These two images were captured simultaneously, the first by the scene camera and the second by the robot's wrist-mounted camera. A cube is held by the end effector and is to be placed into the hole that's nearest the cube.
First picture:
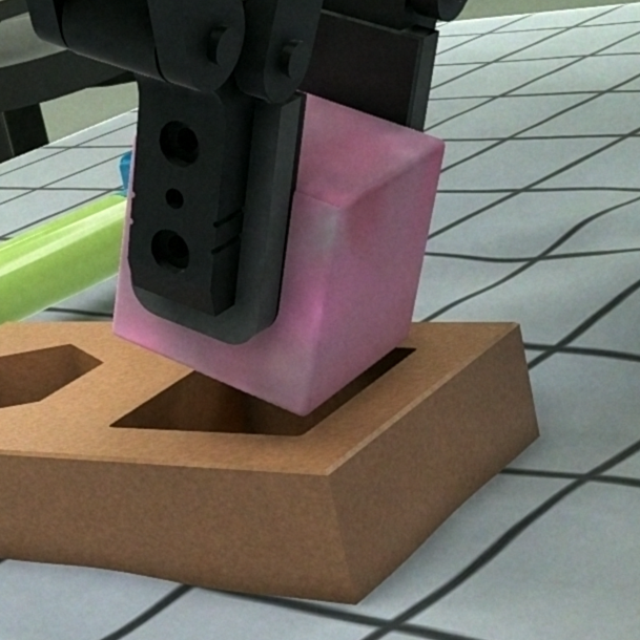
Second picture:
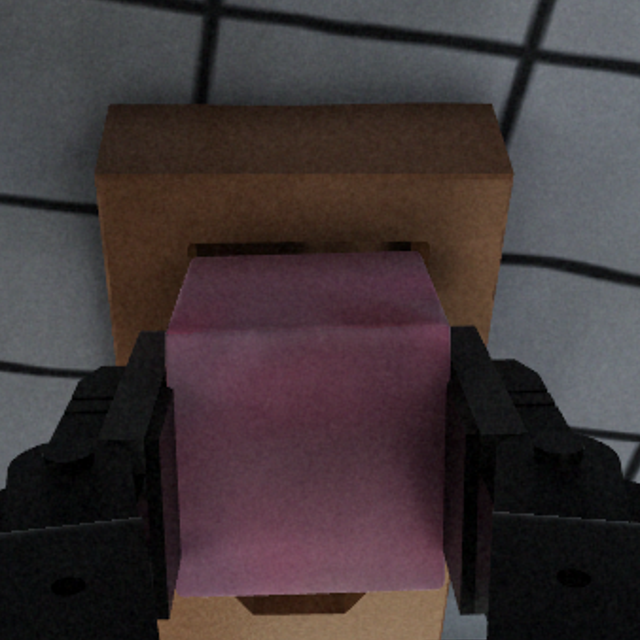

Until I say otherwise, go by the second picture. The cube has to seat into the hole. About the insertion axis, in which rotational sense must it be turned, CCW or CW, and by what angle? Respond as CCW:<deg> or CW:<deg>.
CW:2
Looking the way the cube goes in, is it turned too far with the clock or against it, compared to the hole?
Against it
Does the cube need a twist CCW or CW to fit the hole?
It needs a 2° twist CW.
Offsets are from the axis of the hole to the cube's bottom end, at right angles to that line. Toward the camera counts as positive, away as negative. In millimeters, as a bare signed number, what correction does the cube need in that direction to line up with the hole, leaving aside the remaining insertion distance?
-2
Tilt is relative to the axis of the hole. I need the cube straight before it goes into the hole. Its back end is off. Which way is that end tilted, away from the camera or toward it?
Toward the camera.
